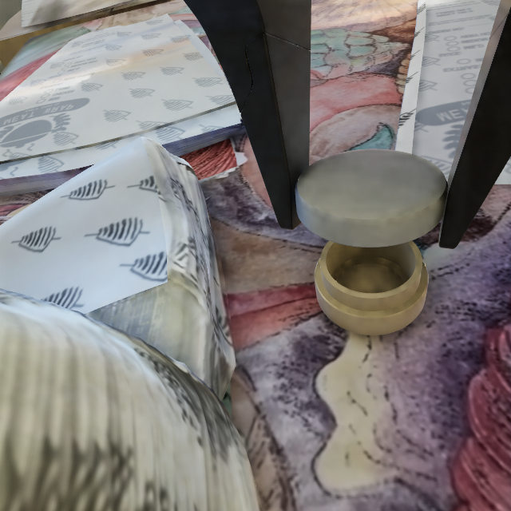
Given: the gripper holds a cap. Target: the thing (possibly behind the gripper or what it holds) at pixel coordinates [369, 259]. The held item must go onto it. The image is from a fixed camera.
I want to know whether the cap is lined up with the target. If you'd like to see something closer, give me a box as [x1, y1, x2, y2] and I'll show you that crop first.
[200, 40, 480, 320]
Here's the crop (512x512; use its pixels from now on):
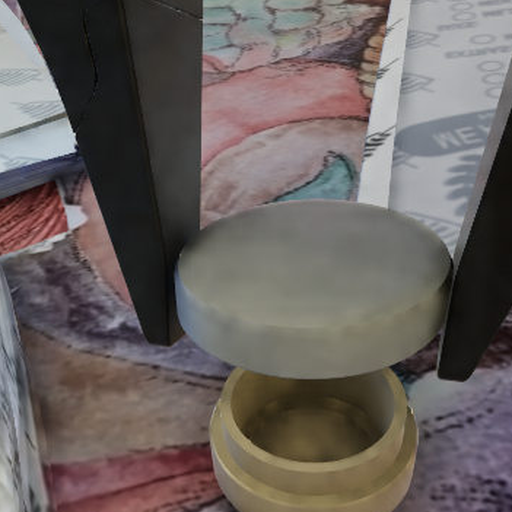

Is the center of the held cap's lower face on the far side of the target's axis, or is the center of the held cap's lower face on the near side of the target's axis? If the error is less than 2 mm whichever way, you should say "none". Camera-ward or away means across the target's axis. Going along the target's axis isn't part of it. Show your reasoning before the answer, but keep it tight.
Lower end at [306, 302], target at [310, 400]
Gap along the axis ≈ 29.3 mm
Pushed straight on, it lands at [304, 426]
Its miss has a component of 26.6 px to the near side
Scale that way ≈ 4.05 px/mm
Offset = 26.6 / 4.05 = 6.6 mm
So: near side

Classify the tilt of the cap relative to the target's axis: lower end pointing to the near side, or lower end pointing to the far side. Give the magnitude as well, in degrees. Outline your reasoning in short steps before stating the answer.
If it were straight, the cap would be seen about 50° from end-on
It's seen about 58° from end-on
Its top leans 58 - 50 = 8° to the far side, so its lower end points to the near side
So: near side, 8 degrees

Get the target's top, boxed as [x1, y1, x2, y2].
[219, 338, 407, 472]

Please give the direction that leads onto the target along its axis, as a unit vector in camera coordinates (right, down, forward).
[0.19, 0.68, 0.71]

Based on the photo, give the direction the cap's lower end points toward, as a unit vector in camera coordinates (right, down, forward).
[0.13, 0.78, 0.62]
